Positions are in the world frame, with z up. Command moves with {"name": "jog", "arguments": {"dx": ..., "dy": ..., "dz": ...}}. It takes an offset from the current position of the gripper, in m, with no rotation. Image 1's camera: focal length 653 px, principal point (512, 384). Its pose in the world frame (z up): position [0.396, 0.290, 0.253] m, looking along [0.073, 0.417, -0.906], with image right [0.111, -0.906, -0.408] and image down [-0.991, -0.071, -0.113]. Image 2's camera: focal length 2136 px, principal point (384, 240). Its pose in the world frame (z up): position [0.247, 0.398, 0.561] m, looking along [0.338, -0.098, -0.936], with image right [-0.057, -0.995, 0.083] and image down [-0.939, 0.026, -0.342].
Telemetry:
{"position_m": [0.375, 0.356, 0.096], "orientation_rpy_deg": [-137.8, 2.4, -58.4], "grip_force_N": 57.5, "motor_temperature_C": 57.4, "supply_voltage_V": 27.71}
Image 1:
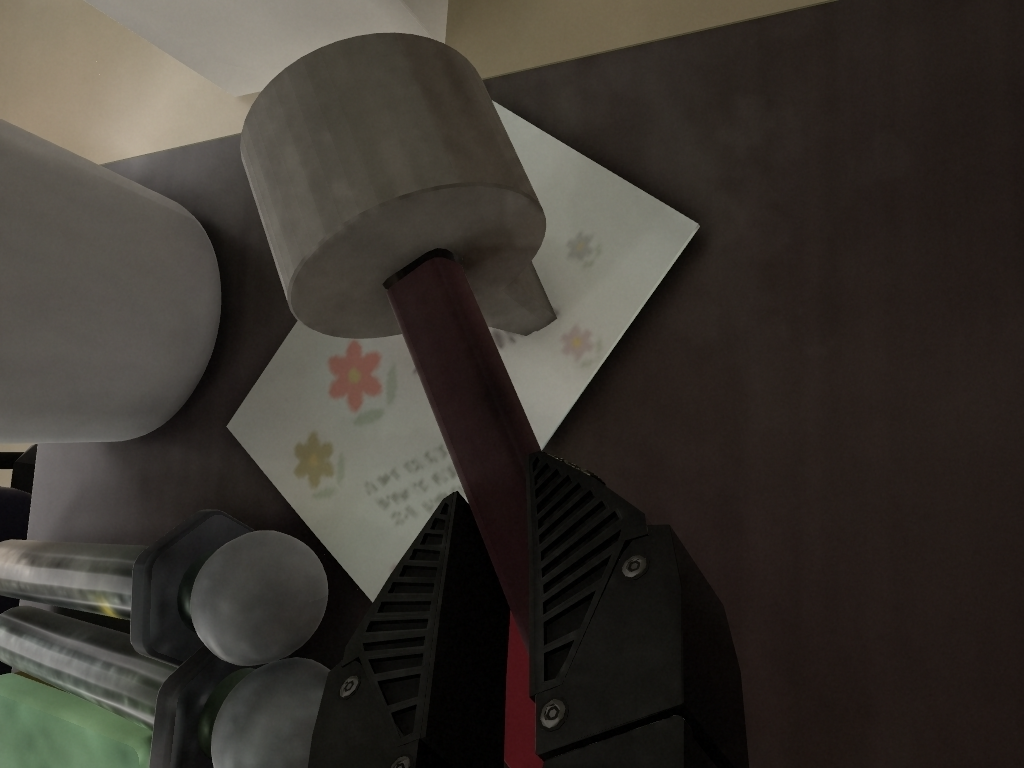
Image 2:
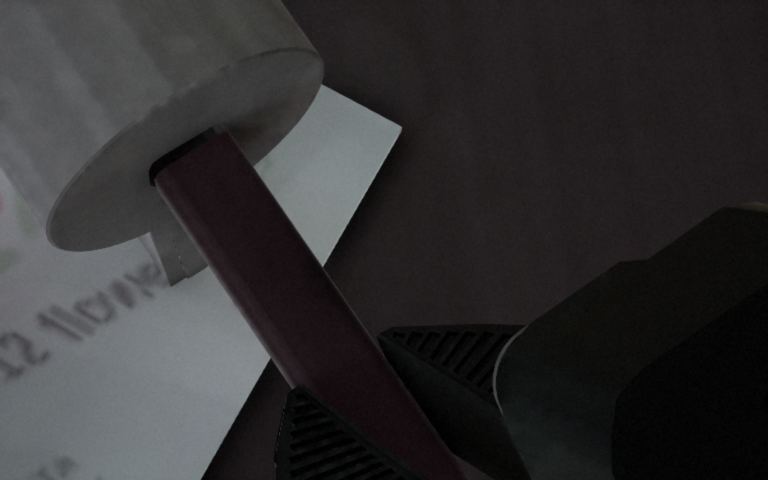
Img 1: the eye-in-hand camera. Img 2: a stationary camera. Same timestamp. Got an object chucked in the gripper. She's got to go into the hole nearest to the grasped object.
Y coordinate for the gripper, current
0.356

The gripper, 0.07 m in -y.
{"name": "jog", "arguments": {"dx": 0.000, "dy": -0.070, "dz": 0.000}}

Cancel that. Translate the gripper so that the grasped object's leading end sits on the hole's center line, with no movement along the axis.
{"name": "jog", "arguments": {"dx": 0.000, "dy": 0.000, "dz": -0.001}}

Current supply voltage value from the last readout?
27.71 V
